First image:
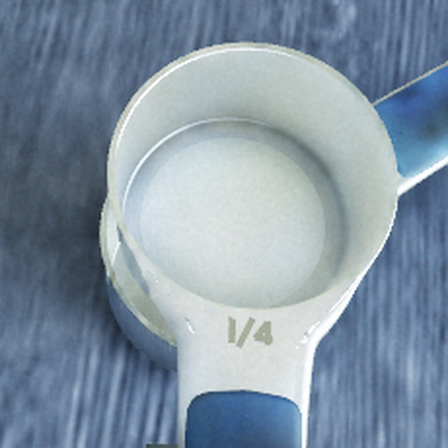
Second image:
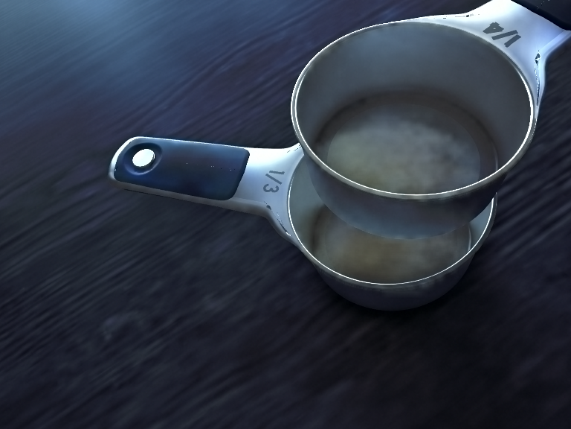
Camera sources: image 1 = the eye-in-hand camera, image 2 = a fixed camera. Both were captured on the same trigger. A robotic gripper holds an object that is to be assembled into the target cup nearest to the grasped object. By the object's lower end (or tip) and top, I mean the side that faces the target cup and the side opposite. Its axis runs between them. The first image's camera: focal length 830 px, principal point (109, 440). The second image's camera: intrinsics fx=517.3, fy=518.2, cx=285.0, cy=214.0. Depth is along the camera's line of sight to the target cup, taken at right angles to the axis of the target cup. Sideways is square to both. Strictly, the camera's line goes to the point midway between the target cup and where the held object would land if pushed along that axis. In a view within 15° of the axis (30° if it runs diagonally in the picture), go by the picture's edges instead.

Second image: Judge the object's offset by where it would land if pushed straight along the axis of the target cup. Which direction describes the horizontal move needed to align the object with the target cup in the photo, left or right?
Left

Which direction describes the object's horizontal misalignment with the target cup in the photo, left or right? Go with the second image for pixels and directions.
Right

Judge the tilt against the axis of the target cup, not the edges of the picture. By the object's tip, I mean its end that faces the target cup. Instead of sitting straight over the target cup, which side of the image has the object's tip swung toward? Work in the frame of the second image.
Left

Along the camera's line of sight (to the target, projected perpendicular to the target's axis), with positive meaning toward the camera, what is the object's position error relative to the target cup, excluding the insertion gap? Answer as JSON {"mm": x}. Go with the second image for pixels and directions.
{"mm": -1.0}

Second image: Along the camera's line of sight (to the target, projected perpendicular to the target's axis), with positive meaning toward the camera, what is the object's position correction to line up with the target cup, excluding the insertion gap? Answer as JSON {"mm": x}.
{"mm": 1.0}

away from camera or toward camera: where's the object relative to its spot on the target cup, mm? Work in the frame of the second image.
away from camera, 1.0 mm
